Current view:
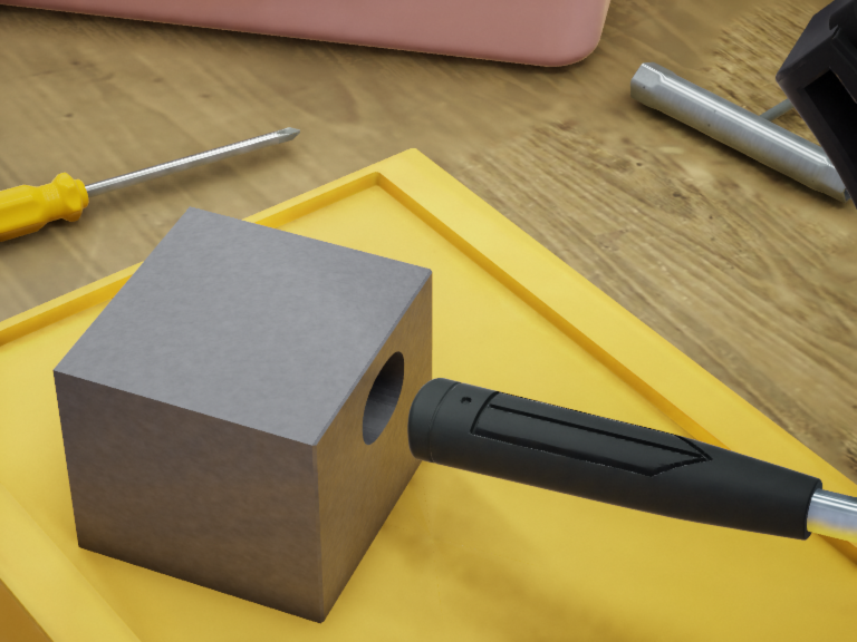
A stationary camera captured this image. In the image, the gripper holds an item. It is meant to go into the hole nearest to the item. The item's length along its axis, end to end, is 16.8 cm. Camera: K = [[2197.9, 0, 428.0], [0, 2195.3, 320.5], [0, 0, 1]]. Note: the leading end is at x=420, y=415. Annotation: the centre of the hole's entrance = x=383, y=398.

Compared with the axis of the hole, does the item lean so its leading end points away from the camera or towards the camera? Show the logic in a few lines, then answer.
If it were straight, the item would be seen about 73° from end-on
It's seen about 67° from end-on
Its rear end leans 73 - 67 = 6° towards the camera, so its leading end points away from the camera
Final answer: away
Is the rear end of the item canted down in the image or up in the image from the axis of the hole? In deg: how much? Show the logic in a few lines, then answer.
Leading end at x=420, y=415
50 mm back along its center line: x=650, y=471
If it were straight, that would be at x=655, y=481
The difference has a component of 8.6 px up in the image
At about 5.13 px/mm, that's 8.6 / 5.13 = 1.7 mm
Its rear end leans asin(1.7 / 50) = 2° that way, so its leading end points down in the image
Final answer: 2° up
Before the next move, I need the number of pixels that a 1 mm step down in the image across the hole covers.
4.9
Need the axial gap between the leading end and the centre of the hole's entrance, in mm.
8.7
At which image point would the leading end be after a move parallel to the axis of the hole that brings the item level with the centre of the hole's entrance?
x=380, y=404
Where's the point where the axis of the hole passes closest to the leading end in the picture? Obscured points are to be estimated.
x=423, y=409
